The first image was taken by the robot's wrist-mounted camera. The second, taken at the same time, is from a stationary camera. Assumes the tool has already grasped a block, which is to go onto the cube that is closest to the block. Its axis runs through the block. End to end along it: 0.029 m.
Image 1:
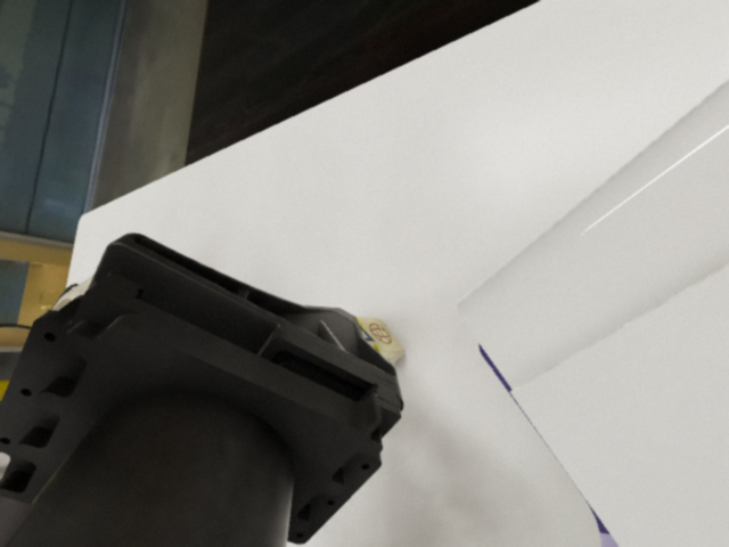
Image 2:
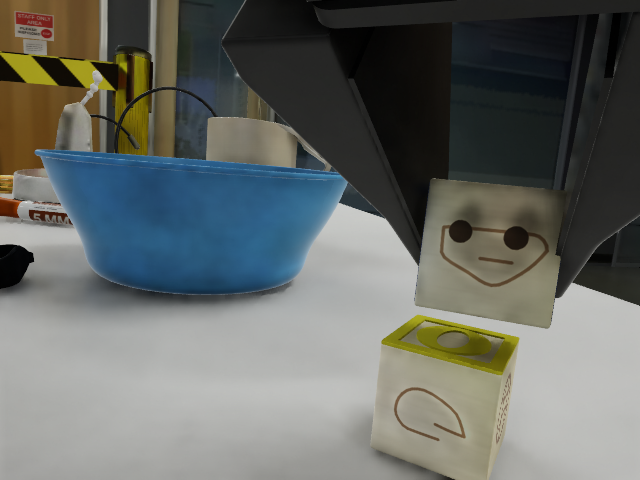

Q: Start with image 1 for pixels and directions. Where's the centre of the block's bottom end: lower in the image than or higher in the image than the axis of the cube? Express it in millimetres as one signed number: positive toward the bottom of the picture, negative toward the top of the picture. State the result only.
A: -1.7

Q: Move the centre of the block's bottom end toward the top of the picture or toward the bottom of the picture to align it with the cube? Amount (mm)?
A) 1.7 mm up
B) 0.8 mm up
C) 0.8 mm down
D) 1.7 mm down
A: D

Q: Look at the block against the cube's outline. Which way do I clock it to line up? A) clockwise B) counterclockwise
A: A

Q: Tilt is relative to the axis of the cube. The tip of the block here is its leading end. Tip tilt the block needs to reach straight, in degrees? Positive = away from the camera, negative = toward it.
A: +3°

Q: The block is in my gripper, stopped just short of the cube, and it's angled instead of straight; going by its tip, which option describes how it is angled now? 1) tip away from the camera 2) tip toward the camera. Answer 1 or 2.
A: 2

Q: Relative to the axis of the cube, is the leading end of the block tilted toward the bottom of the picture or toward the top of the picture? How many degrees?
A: Down, 3°

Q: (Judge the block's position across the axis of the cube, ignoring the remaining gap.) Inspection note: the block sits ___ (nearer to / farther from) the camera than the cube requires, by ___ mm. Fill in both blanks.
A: Nearer to, 6.4 mm

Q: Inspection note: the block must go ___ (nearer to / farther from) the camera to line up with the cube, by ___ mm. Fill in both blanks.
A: Farther from, 6.4 mm
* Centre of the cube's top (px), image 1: (352, 349)
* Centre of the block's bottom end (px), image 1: (348, 346)
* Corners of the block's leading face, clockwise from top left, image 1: (347, 311), (376, 342), (350, 383), (324, 349)
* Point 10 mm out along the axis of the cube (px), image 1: (341, 349)
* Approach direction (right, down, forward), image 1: [0.61, 0.16, 0.77]
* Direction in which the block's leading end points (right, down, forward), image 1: [0.65, 0.19, 0.74]
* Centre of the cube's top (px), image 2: (453, 338)
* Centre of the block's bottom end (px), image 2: (480, 305)
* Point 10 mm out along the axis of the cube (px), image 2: (458, 301)
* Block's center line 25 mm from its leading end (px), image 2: (494, 204)
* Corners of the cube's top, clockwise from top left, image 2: (379, 340), (417, 313), (520, 337), (502, 372)
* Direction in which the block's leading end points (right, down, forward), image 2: [-0.11, 0.99, 0.09]
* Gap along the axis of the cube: 10.9 mm
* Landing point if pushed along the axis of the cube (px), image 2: (474, 347)
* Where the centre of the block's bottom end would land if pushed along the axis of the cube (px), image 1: (360, 346)

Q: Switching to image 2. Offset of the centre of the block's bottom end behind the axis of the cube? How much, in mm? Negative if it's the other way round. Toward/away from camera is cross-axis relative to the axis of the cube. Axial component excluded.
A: -4.0

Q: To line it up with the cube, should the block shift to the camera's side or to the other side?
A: the other side

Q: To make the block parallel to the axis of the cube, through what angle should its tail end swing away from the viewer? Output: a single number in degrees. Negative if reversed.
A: -4
